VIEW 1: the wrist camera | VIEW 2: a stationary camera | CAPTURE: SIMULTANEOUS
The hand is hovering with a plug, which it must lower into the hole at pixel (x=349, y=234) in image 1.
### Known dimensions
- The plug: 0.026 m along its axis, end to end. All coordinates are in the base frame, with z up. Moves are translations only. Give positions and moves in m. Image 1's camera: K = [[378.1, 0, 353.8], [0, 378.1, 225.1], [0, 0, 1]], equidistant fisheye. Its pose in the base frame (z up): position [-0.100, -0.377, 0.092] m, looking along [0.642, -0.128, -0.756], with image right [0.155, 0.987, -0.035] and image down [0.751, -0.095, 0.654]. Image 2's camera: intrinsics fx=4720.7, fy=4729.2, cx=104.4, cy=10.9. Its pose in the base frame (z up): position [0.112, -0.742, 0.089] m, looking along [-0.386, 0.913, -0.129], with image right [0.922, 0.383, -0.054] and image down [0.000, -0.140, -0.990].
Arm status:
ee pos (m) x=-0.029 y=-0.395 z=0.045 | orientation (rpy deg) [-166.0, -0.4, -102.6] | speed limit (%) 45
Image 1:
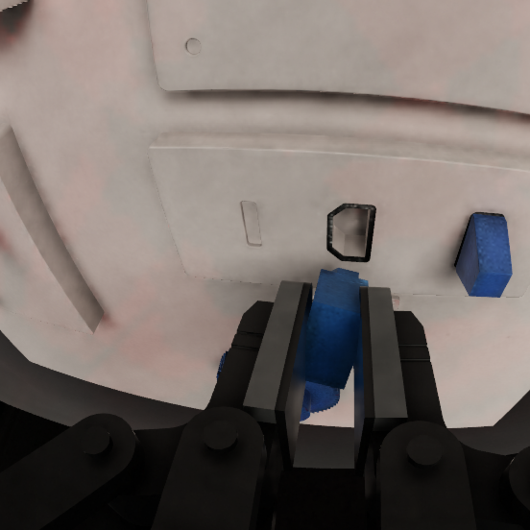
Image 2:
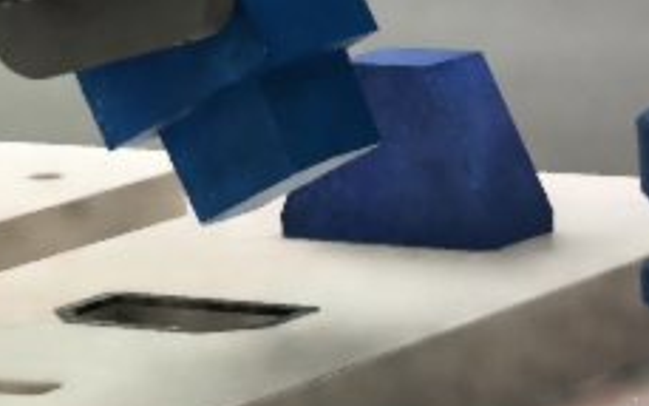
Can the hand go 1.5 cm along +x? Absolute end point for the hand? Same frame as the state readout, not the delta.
x=-0.014 y=-0.395 z=0.045
